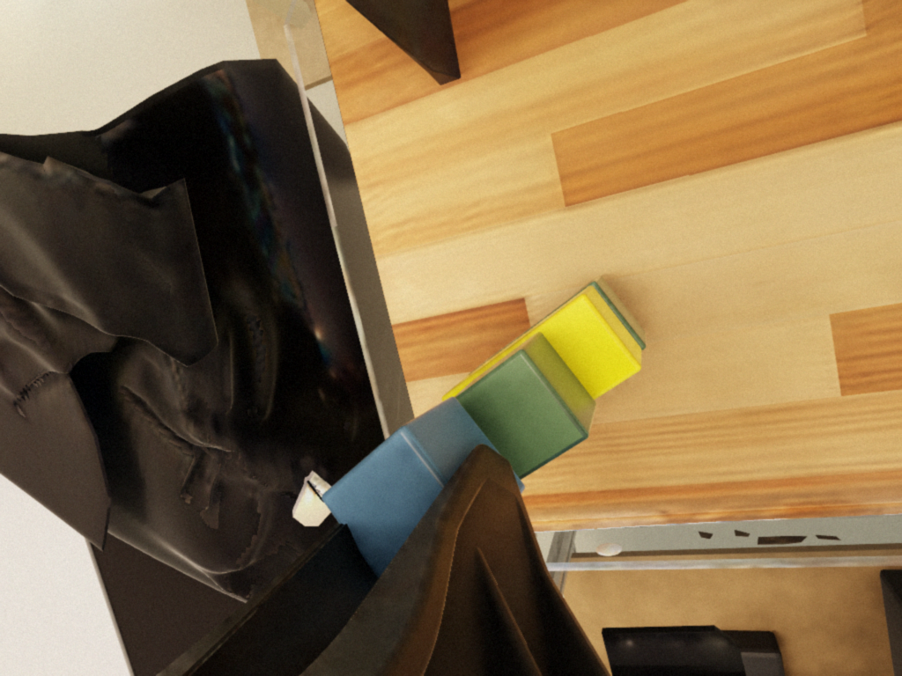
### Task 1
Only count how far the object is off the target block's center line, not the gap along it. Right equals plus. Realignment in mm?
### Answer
13.5 mm
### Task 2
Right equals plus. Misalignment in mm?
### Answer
-13.5 mm
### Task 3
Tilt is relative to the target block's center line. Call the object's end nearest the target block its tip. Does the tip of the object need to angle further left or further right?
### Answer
Further left
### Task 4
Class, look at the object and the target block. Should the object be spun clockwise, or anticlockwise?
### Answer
clockwise
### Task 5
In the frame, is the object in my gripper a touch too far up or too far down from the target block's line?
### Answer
down
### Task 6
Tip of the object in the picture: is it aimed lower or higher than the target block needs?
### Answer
lower
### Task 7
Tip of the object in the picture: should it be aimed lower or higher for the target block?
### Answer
higher
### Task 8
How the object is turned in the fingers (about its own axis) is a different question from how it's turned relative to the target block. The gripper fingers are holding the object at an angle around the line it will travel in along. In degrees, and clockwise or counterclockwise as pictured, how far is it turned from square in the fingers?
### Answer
13 degrees, counterclockwise
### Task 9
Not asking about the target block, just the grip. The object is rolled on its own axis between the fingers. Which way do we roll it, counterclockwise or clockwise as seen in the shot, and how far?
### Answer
Clockwise, 13°
